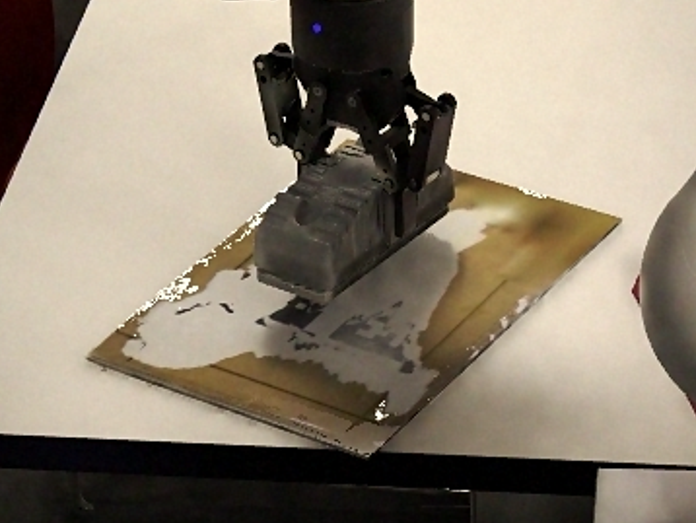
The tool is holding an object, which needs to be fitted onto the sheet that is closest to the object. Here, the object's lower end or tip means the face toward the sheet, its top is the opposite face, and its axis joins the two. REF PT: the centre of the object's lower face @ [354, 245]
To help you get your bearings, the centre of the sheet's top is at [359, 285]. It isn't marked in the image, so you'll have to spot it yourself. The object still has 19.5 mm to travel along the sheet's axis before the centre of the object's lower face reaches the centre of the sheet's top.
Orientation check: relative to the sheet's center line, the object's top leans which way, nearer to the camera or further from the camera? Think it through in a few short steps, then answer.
If it were straight, the object would be seen about 57° from end-on
It's seen about 60° from end-on
Its top leans 60 - 57 = 3° further from the camera, so its lower end points nearer to the camera
=> further

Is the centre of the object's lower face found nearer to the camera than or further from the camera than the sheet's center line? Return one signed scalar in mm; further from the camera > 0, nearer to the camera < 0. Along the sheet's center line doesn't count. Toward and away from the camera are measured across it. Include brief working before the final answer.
Lower end at [354, 245], sheet at [359, 285]
Gap along the axis ≈ 19.5 mm
Pushed straight on, it lands at [355, 271]
Its miss has a component of 14.5 px further from the camera
Scale that way ≈ 0.88 px/mm
Offset = 14.5 / 0.88 = 16.5 mm
=> +16.5

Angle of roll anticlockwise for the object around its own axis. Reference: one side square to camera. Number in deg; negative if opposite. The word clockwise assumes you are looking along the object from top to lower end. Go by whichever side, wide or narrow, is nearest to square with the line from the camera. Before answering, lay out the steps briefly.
Across its lower end, its midline runs from [318, 233] to [390, 257]
Square to the camera, that would run from [310, 246] to [398, 244]
So it's rolled about 36° clockwise
=> -36

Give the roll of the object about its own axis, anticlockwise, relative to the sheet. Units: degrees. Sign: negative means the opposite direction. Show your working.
Across its lower end, its midline runs from [318, 233] to [390, 257]
Matched to the sheet, that would run from [318, 233] to [391, 256]
So it's rolled about 1° clockwise
=> -1
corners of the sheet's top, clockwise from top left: [80, 356], [348, 135], [623, 218], [370, 460]
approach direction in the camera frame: [0.05, 0.85, 0.53]
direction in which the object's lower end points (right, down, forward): [0.02, 0.88, 0.48]
